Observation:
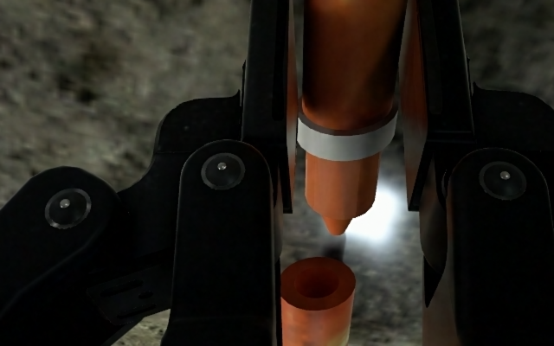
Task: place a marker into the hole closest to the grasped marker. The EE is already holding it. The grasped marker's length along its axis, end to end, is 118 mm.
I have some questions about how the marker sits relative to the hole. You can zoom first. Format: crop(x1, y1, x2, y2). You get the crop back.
crop(240, 100, 470, 330)
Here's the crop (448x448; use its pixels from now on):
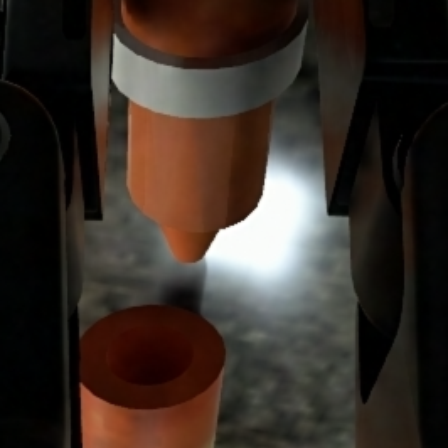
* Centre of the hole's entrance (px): (150, 355)
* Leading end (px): (189, 251)
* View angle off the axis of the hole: 45°
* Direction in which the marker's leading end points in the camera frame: [0.02, 0.73, 0.68]
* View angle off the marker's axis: 42°
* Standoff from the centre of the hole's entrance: 15.2 mm
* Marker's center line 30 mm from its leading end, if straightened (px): (206, 33)
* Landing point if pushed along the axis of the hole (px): (181, 341)
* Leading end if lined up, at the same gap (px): (155, 264)

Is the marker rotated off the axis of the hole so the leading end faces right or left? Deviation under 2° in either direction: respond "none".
none

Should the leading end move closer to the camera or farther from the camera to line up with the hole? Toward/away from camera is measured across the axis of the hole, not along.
Closer

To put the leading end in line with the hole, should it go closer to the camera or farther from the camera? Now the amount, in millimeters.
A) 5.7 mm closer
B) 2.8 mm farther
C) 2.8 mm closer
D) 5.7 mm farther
C

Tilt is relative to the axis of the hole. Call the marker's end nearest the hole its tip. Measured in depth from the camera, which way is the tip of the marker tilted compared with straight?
Away from the camera

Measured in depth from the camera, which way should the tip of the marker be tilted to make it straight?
Toward the camera
